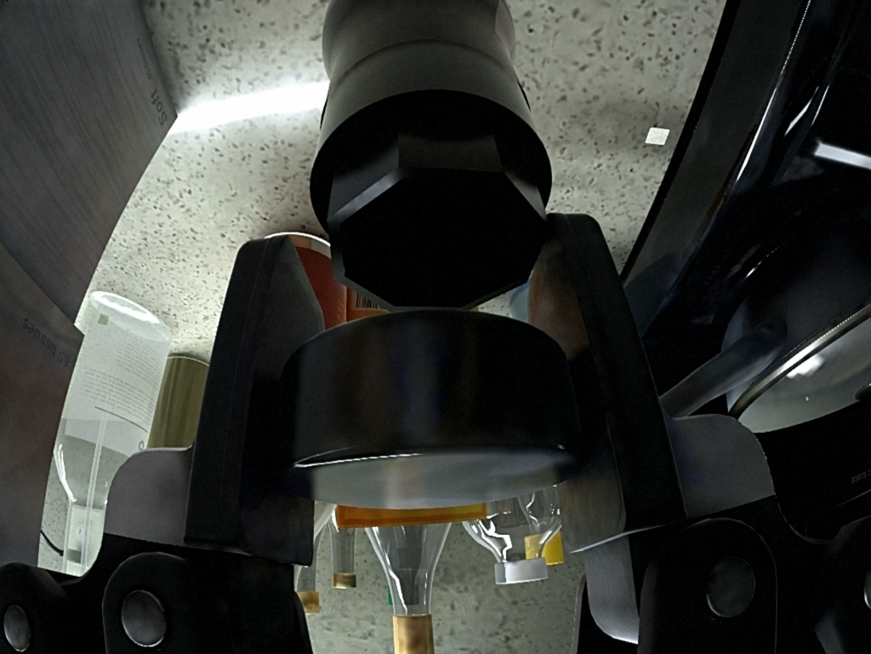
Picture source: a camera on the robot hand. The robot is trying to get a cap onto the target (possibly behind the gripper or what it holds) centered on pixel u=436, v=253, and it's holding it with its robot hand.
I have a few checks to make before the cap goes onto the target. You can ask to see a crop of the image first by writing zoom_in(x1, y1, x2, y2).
zoom_in(150, 70, 670, 590)
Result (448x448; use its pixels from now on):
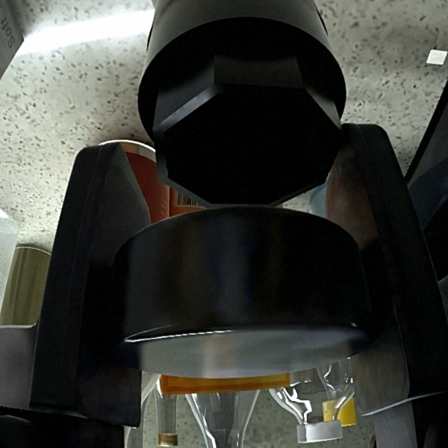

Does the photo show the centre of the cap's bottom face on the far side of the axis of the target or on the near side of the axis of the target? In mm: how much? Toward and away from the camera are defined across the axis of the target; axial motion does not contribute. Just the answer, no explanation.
6.6 mm to the far side

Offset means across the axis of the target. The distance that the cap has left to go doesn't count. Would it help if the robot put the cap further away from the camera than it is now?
No

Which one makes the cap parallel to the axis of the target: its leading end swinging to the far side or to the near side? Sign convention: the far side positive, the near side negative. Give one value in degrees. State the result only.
1

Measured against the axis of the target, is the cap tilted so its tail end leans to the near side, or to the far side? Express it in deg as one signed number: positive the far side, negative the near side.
1

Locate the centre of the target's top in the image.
(247, 157)

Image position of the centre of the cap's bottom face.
(237, 269)

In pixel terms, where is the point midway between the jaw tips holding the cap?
(232, 168)

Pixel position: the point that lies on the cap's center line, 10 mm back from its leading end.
(241, 342)

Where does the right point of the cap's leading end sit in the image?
(355, 260)

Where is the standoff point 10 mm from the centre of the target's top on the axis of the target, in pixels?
(252, 219)

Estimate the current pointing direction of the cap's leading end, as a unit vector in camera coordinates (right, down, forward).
[-0.06, -0.86, 0.51]

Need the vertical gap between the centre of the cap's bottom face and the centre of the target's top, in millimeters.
13.5

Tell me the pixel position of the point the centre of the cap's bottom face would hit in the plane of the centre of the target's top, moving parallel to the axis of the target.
(232, 187)
